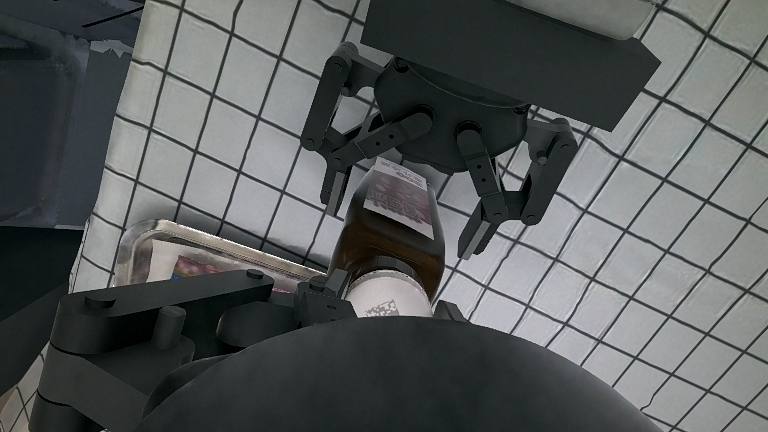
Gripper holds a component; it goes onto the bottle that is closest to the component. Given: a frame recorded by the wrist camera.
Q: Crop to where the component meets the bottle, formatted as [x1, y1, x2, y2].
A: [310, 220, 490, 400]
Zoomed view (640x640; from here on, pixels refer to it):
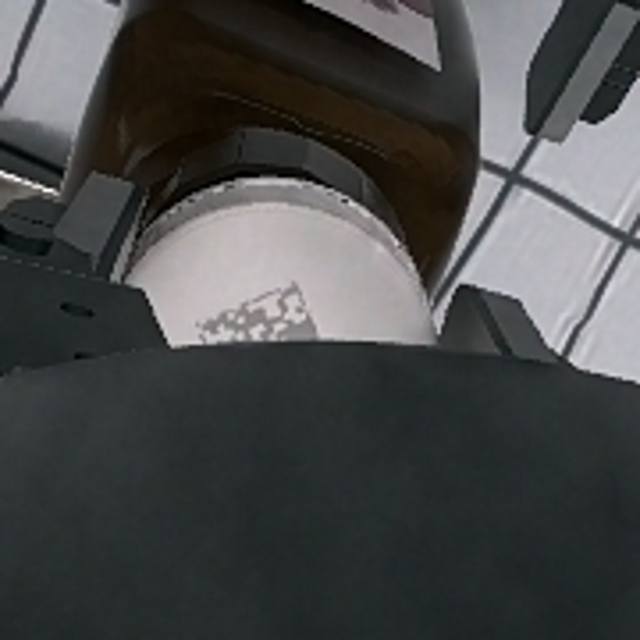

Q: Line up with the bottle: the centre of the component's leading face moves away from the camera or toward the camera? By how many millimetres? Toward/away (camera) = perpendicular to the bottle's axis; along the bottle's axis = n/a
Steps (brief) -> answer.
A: Leading end at (267, 339), bottle at (260, 275)
Gap along the axis ≈ 18.3 mm
Pushed straight on, it lands at (276, 262)
Its miss has a component of 15.2 px toward the camera
Scale that way ≈ 6.78 px/mm
Offset = 15.2 / 6.78 = 2.2 mm
Final answer: 2.2 mm away

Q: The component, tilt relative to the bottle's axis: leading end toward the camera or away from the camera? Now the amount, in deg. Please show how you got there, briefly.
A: If it were straight, the component would be seen about 32° from end-on
It's seen about 15° from end-on
Its rear end leans 32 - 15 = 17° toward the camera, so its leading end points away from the camera
Final answer: 17° away

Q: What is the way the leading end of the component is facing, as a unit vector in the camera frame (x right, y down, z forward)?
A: [-0.01, -0.04, 1.00]

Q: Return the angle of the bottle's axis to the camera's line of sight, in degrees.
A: 30
